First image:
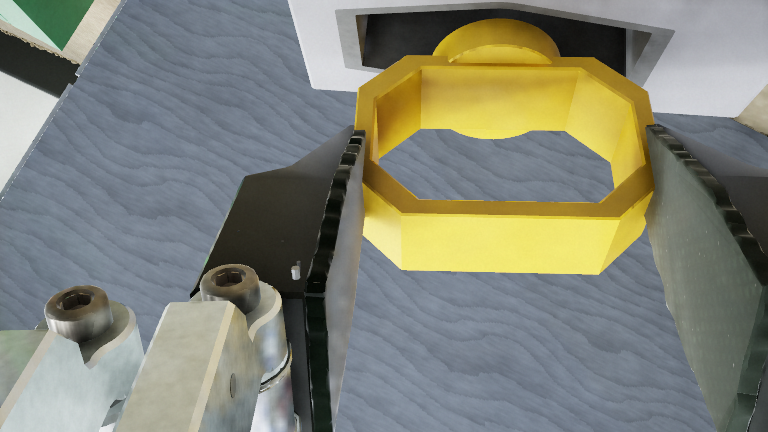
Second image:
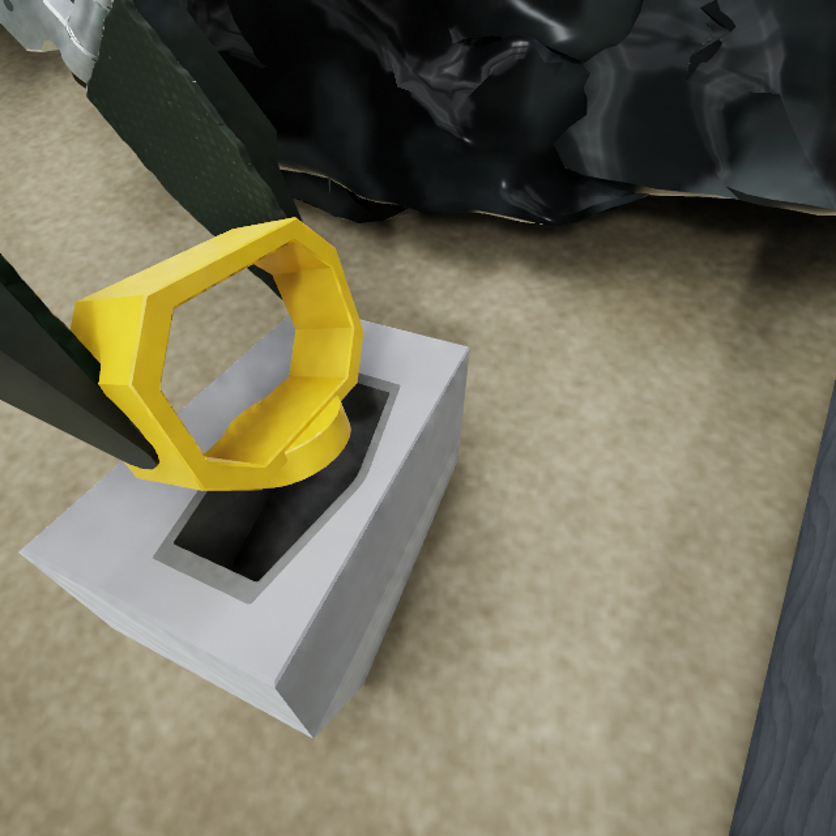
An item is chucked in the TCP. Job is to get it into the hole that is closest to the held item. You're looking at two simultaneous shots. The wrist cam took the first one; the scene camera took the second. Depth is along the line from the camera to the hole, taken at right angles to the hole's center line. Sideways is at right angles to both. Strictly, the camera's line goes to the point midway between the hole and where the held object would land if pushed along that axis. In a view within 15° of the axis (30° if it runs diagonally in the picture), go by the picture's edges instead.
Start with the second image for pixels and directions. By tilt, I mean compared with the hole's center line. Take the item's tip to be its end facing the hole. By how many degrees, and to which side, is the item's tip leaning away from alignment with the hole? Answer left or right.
9.4 degrees, right
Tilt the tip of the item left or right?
Left
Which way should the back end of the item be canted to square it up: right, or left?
It should be canted right.
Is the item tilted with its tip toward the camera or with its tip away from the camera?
It's tilted 14.7° with its tip toward the camera.
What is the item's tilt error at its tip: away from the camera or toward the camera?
The tip is off by 14.7° toward the camera.
